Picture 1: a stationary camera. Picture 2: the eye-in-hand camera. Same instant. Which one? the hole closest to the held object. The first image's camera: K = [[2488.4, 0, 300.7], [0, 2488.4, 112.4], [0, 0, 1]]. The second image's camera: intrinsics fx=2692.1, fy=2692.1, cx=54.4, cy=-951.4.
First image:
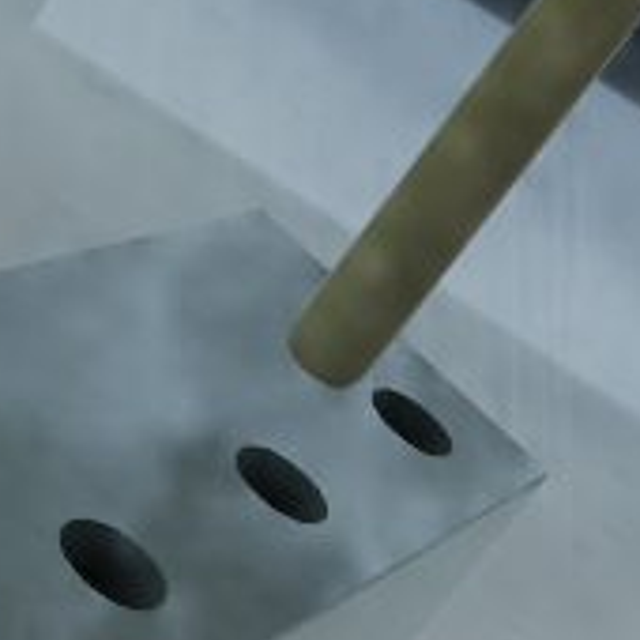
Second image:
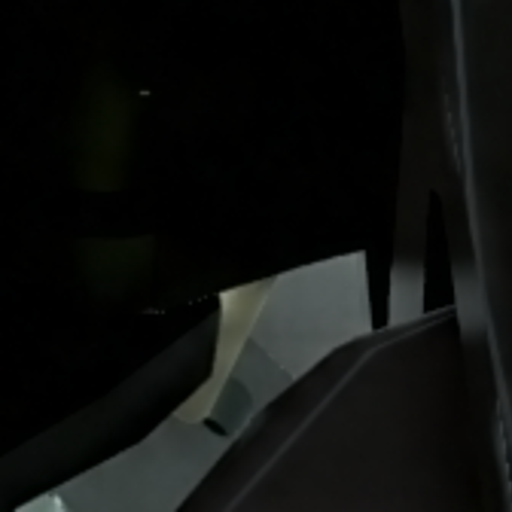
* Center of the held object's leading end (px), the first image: (316, 367)
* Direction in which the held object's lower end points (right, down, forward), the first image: [-0.56, 0.77, 0.31]
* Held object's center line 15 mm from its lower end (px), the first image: (453, 188)
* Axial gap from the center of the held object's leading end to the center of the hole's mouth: 5.9 mm
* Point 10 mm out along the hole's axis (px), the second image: (234, 389)
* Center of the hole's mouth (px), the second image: (225, 405)
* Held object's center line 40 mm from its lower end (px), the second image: (222, 325)
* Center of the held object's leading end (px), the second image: (189, 399)
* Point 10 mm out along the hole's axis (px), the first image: (373, 367)

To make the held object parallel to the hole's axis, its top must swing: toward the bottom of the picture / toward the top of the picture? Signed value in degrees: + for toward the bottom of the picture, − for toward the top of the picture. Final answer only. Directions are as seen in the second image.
0
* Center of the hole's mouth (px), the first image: (281, 484)
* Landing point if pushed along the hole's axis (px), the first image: (264, 434)
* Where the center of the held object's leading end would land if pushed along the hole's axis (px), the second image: (184, 409)
